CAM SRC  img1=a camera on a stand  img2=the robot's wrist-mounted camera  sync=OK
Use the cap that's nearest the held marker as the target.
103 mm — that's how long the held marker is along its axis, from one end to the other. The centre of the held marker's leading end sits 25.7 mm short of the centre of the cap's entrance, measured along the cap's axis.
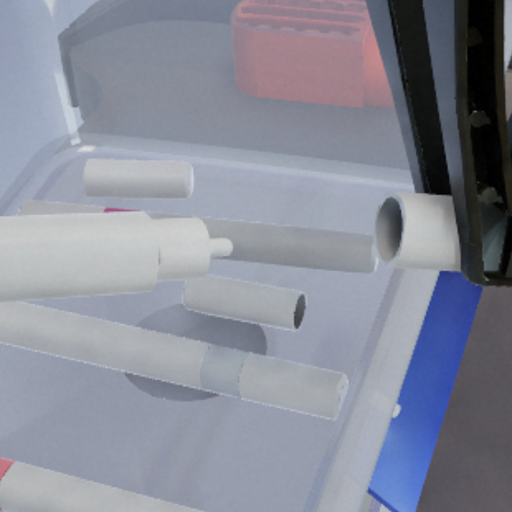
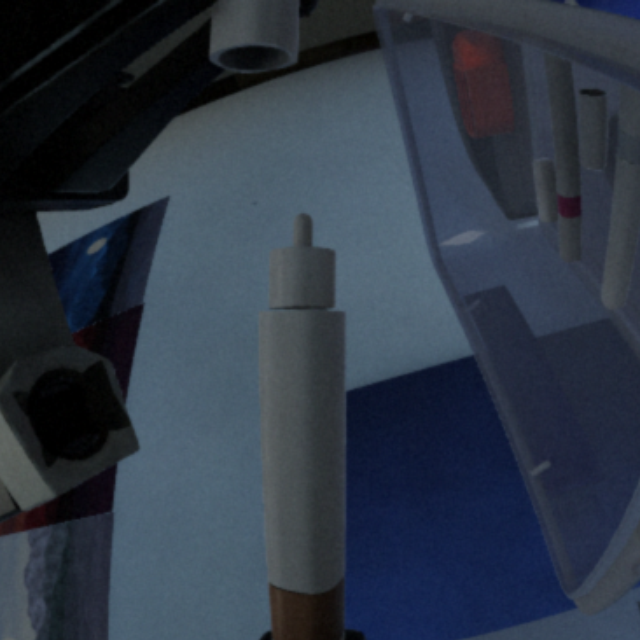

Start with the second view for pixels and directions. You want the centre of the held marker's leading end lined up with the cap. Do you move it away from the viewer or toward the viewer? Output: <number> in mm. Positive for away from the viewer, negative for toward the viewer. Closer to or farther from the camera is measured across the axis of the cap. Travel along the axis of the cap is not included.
-1.5
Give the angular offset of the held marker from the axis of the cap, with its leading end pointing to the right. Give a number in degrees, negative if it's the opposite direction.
1
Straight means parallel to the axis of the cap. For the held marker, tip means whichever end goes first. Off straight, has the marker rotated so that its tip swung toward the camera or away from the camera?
Away from the camera
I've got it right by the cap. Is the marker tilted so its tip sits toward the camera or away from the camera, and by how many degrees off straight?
Tip away from the camera, 10°
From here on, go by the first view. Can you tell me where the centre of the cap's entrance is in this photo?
[389, 229]
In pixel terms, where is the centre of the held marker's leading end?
[232, 246]
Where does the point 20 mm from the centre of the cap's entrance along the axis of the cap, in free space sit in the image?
[278, 221]
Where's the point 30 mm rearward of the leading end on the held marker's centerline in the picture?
[59, 256]
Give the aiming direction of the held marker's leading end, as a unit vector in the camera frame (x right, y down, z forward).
[0.88, -0.07, 0.47]
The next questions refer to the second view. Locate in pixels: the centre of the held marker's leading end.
[303, 213]
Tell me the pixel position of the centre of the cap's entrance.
[253, 58]
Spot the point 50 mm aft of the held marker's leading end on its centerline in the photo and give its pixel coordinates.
[305, 521]
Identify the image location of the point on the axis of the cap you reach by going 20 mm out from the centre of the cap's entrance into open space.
[251, 177]
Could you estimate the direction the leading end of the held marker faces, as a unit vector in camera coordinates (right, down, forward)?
[0.00, -0.98, -0.18]
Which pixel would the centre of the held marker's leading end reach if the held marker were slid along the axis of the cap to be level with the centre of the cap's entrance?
[304, 61]
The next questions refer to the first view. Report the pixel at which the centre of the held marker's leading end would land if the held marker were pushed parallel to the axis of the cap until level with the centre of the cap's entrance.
[372, 255]
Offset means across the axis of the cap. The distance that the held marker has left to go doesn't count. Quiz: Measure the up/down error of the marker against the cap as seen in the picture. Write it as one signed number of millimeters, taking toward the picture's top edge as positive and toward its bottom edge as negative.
-4.7 mm
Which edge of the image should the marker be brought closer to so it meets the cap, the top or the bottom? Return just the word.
top
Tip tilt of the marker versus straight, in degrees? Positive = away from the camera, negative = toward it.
+8°
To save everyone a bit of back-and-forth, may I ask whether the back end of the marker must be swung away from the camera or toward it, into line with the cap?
Away
